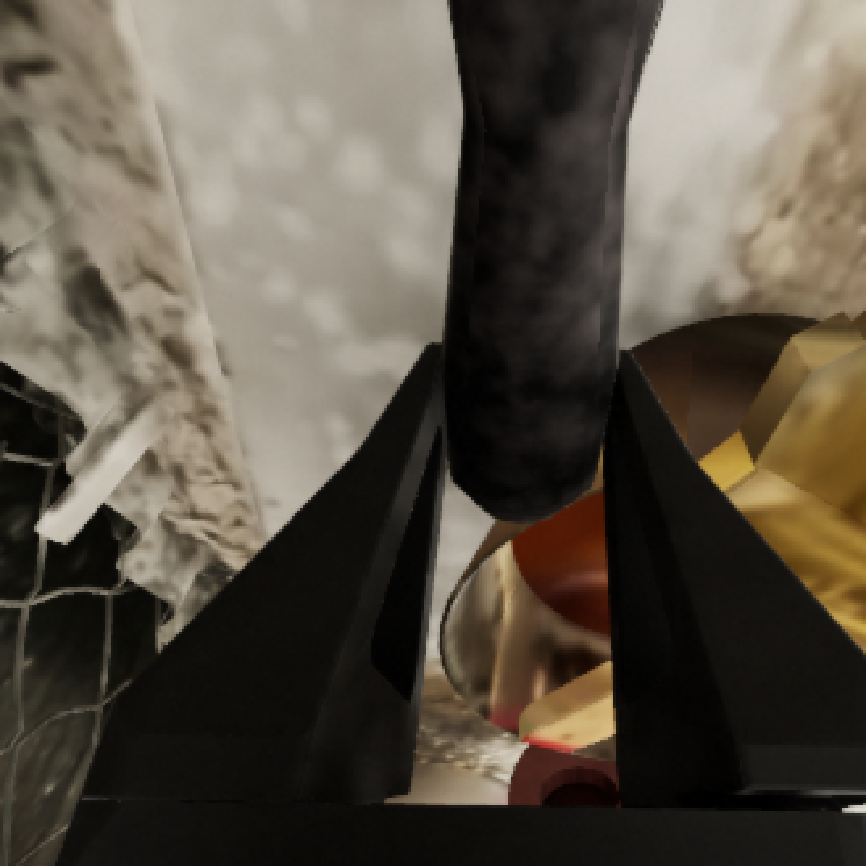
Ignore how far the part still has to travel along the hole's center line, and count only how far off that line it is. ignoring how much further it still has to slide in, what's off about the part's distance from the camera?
it's too far
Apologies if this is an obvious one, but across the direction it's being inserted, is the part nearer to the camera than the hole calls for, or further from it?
further
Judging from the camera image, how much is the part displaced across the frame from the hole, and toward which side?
11.5 mm toward the left
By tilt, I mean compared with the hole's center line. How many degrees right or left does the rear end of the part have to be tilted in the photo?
7° left.
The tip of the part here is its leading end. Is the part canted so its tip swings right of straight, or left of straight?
Left
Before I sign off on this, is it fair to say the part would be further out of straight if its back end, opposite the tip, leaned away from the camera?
No
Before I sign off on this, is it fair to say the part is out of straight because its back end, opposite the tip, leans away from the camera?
No
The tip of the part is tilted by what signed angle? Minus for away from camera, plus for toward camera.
-4°
